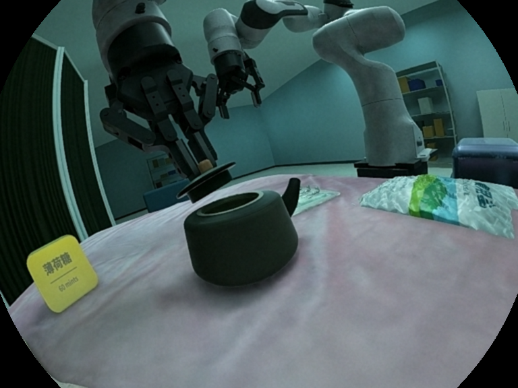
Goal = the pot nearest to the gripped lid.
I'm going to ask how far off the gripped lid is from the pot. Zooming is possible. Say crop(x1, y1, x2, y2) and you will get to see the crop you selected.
crop(150, 130, 270, 250)
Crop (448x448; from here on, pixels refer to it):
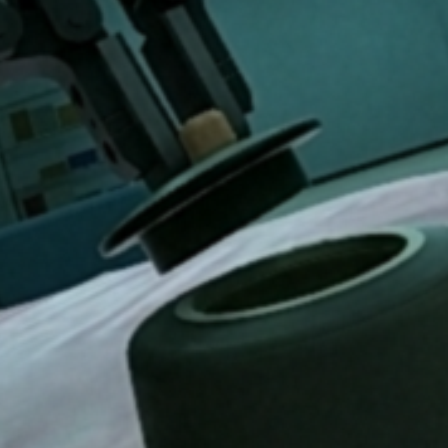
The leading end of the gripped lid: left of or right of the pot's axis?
left
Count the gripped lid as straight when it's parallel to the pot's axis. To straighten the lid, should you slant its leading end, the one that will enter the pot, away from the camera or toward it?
away
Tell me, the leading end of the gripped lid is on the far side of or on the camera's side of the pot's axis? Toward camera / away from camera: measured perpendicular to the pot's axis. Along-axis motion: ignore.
far side
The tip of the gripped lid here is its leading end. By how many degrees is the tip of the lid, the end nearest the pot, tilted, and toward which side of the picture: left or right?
14° to the right
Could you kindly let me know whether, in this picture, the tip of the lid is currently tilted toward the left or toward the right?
The tip is tilted toward the right.
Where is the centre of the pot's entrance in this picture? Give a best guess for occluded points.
[297, 269]
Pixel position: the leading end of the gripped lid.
[236, 230]
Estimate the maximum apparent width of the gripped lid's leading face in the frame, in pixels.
178 px
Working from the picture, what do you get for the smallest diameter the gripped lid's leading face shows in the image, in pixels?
3 px
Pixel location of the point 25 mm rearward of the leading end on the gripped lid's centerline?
[183, 138]
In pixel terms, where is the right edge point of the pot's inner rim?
[405, 236]
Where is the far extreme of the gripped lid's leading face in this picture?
[239, 226]
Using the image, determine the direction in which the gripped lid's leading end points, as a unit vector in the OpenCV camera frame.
[0.49, 0.86, 0.15]
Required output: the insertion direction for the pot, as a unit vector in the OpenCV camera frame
[0.25, 0.94, 0.21]
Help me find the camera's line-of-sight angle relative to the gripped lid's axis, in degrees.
89 deg
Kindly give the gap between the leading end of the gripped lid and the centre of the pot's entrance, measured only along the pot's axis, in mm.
11.0 mm
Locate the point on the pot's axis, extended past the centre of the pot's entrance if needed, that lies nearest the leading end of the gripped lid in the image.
[283, 222]
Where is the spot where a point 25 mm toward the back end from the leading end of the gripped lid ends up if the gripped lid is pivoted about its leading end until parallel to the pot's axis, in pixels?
[206, 127]
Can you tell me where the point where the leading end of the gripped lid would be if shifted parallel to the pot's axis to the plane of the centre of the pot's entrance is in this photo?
[249, 274]
